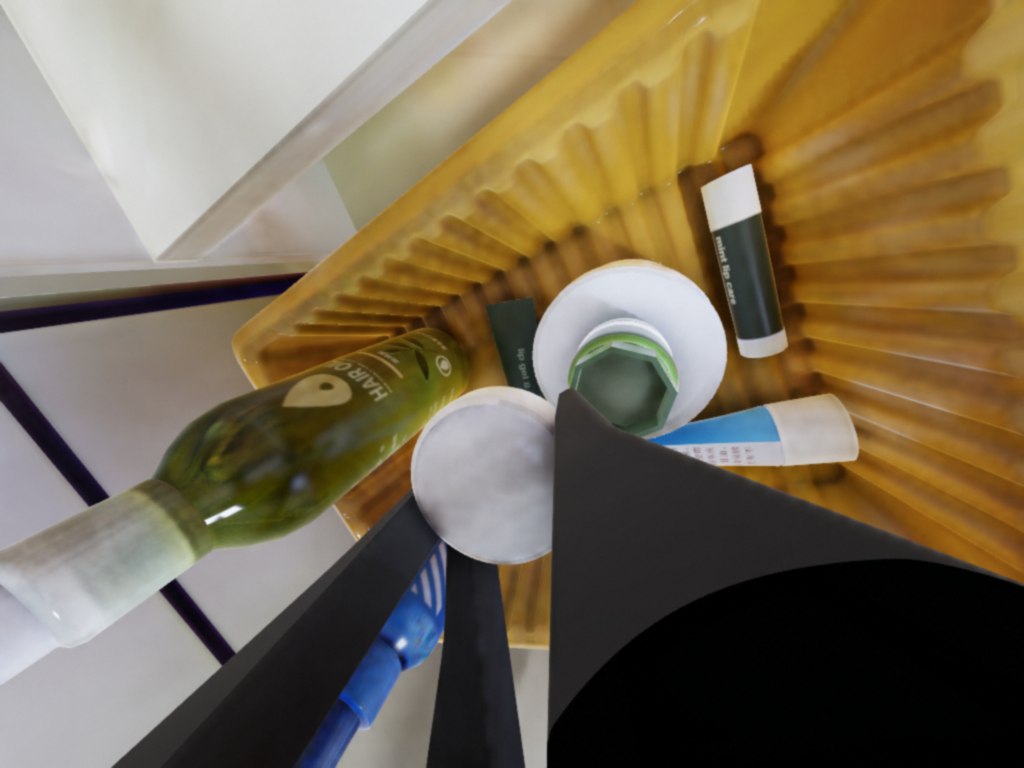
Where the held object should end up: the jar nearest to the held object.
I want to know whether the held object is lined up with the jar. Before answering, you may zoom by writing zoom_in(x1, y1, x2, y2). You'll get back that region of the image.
zoom_in(300, 240, 730, 670)
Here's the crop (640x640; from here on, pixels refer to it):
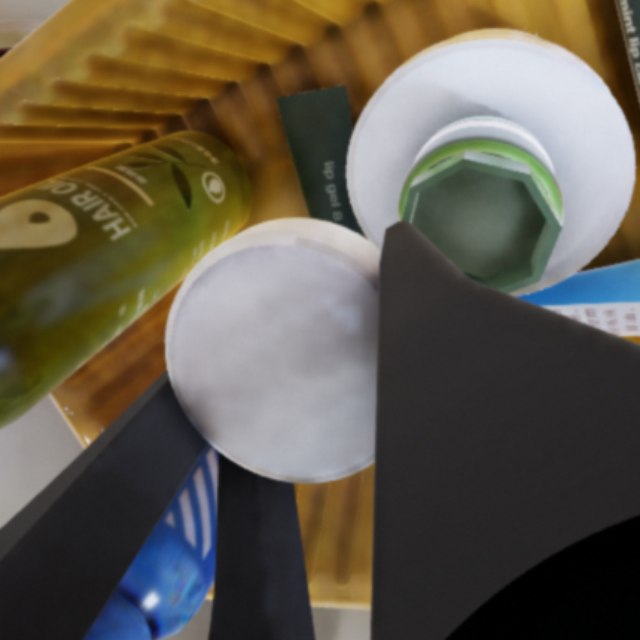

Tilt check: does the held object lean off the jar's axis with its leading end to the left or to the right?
left

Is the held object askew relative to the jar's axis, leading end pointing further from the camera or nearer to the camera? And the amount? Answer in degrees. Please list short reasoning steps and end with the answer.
If it were straight, the held object would be seen about 42° from end-on
It's seen about 26° from end-on
Its tail end leans 42 - 26 = 16° nearer to the camera, so its leading end points further from the camera
Final answer: further, 16 degrees

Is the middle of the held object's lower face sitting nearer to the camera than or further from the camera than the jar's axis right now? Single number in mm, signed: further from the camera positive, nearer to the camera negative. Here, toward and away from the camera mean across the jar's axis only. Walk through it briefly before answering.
Leading end at [303, 333], jar at [474, 235]
Gap along the axis ≈ 28.6 mm
Pushed straight on, it lands at [358, 245]
Its miss has a component of 52.4 px further from the camera
Scale that way ≈ 5.05 px/mm
Offset = 52.4 / 5.05 = 10.4 mm
Final answer: 10.4

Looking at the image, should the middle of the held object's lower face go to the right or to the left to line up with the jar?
right

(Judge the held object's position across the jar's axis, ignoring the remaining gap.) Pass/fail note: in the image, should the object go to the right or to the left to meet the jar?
To the right

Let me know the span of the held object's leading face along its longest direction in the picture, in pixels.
239 px

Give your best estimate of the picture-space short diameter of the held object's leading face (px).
215 px

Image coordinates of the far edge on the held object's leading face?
[268, 431]

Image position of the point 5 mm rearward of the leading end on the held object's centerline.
[293, 348]

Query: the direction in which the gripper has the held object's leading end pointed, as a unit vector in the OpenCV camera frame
[0.22, -0.15, 0.97]

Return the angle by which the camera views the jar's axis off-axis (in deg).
24 degrees
